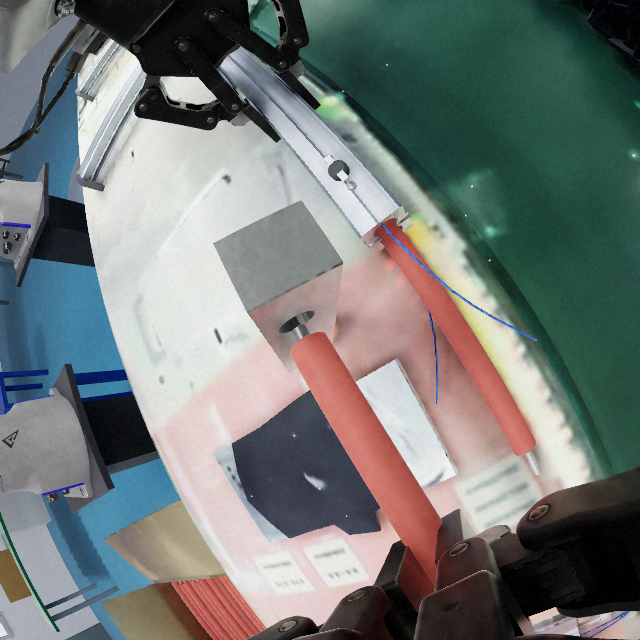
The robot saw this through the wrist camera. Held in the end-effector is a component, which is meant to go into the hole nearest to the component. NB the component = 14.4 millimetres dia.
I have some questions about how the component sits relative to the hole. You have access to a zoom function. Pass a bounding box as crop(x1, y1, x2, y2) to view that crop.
crop(210, 270, 400, 460)
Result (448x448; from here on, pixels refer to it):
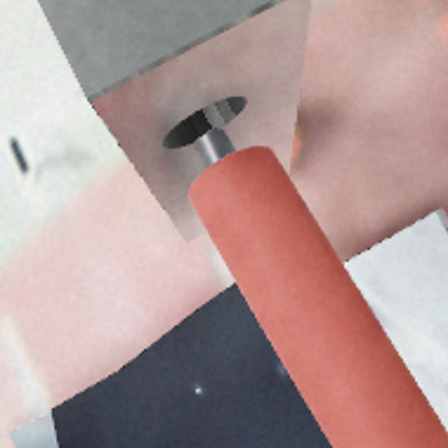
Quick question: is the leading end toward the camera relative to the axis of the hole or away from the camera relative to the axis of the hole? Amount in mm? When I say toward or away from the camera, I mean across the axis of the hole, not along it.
toward, 4 mm
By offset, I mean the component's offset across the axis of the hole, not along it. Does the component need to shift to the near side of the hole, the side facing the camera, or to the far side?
far
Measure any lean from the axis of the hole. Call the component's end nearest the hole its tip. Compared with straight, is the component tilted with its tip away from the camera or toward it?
It's tilted with its tip away from the camera.
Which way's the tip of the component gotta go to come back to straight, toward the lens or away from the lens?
Toward
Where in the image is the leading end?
[207, 136]
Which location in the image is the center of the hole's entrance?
[205, 122]
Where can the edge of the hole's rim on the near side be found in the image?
[198, 110]
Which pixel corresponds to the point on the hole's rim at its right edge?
[247, 99]
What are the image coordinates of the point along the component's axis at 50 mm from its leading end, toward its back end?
[382, 427]
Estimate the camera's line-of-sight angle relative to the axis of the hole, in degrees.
74°
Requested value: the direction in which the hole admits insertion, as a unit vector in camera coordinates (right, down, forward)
[-0.49, -0.83, 0.26]
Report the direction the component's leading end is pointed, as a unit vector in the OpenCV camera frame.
[-0.49, -0.79, 0.37]
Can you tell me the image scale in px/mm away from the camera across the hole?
1.8
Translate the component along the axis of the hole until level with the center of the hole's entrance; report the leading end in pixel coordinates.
[197, 118]
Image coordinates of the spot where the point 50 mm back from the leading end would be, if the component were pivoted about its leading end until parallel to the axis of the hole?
[375, 426]
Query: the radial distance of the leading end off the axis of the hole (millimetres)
4 mm
